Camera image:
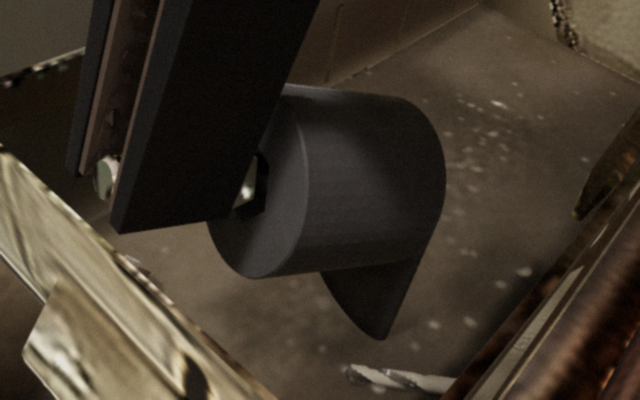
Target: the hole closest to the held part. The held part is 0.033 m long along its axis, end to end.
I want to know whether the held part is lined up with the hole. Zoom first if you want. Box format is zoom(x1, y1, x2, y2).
zoom(100, 30, 390, 320)
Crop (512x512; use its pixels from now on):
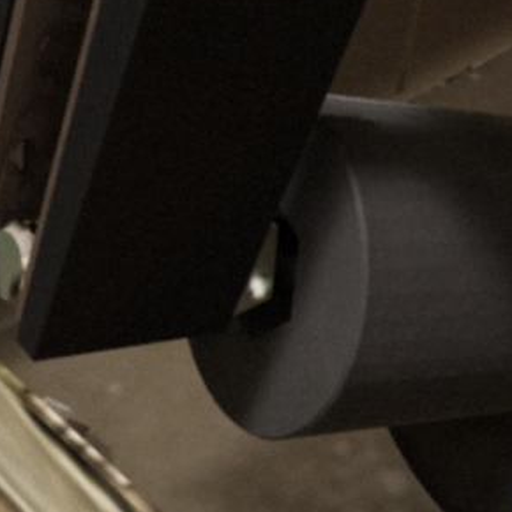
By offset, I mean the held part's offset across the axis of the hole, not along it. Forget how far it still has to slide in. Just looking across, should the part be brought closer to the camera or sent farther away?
closer
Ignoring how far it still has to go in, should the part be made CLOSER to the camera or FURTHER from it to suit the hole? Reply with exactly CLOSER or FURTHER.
CLOSER
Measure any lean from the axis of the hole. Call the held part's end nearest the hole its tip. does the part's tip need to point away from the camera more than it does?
no
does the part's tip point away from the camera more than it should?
yes
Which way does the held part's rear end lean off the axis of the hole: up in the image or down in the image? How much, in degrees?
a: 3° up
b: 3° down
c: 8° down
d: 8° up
b
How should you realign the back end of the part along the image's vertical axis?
Tilt it up
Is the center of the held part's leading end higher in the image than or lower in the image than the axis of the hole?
Higher
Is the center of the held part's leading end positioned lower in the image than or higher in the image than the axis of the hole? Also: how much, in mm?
Higher, 2 mm
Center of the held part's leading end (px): (239, 250)
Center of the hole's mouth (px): (258, 265)
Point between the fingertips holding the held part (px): (88, 280)
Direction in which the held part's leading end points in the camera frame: [0.67, -0.08, 0.73]
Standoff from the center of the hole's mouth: 1 mm
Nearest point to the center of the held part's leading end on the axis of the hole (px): (249, 265)
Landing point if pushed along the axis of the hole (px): (248, 250)
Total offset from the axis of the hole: 3 mm
